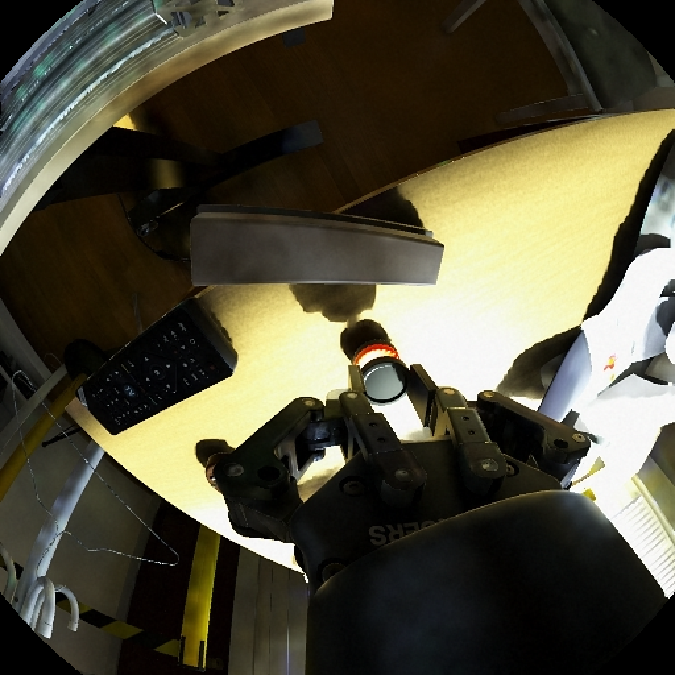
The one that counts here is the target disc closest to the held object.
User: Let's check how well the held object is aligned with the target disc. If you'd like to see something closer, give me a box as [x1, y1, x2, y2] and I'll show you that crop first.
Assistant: [330, 310, 470, 450]
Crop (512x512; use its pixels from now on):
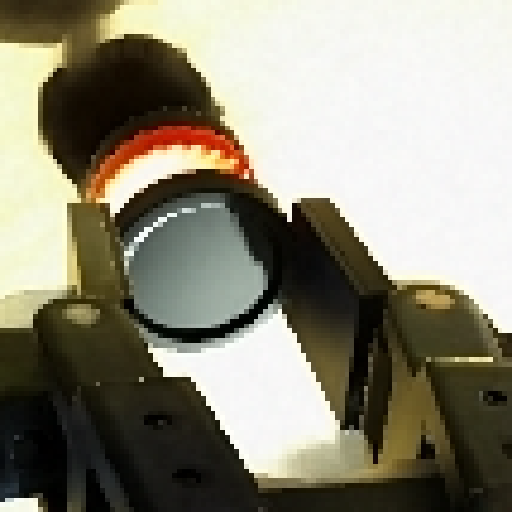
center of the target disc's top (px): (177, 218)
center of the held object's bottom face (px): (195, 252)
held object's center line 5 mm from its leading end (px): (200, 270)
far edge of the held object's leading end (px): (217, 324)
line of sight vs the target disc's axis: 37°
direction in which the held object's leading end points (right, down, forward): [-0.03, -0.46, 0.89]
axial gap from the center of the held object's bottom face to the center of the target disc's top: 18 mm
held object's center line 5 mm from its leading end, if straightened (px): (201, 271)
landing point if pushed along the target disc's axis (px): (176, 191)
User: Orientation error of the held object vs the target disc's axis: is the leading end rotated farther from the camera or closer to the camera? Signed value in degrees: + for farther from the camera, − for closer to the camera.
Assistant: 2
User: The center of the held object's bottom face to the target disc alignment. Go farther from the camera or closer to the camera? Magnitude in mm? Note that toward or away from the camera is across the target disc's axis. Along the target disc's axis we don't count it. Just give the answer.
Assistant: farther, 6 mm
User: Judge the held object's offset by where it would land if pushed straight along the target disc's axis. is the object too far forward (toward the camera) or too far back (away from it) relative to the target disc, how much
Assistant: too far forward, 6 mm
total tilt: 2°
